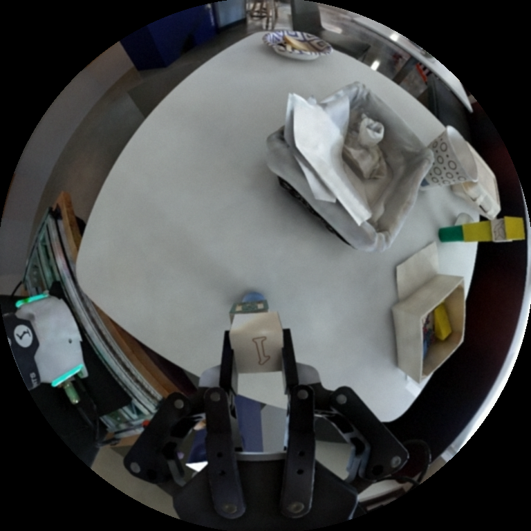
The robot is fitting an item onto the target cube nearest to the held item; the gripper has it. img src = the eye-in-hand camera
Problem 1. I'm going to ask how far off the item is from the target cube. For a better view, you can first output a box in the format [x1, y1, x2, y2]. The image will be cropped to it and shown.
[200, 280, 300, 380]
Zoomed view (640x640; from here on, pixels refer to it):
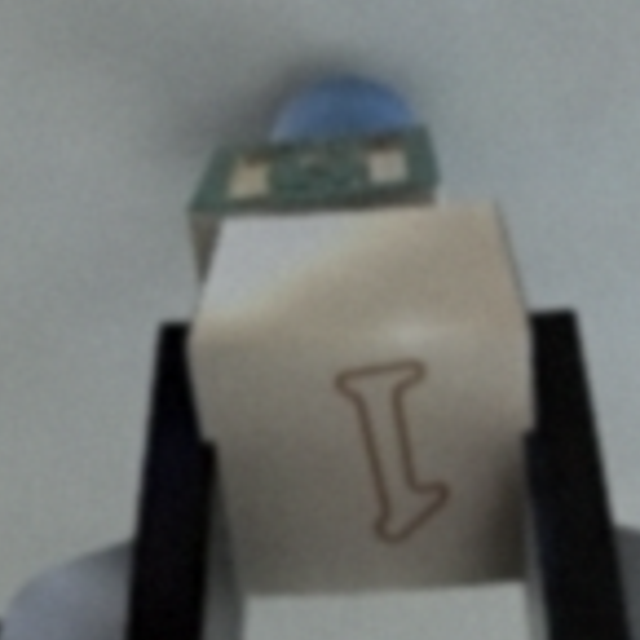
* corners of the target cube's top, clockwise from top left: [184, 209], [441, 182], [469, 417], [225, 441]
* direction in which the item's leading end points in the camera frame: [-0.02, -0.13, 0.99]
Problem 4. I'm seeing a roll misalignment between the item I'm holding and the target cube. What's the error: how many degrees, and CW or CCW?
2° CW
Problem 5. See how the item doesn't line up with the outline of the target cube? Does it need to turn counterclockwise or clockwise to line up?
counterclockwise
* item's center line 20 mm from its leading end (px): [367, 420]
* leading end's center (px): [370, 327]
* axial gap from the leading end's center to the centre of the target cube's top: 3.6 mm
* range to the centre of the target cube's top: 14.1 cm
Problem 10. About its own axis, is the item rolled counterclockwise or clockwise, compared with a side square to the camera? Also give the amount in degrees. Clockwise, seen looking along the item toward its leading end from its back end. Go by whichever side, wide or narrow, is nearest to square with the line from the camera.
7° counterclockwise
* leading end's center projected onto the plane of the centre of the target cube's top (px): [370, 316]
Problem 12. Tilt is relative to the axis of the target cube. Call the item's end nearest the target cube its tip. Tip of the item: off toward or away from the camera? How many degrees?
Toward, 6°
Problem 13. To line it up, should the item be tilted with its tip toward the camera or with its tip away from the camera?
Tilt it 6° with its tip away from the camera.
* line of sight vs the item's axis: 28°
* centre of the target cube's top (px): [329, 319]
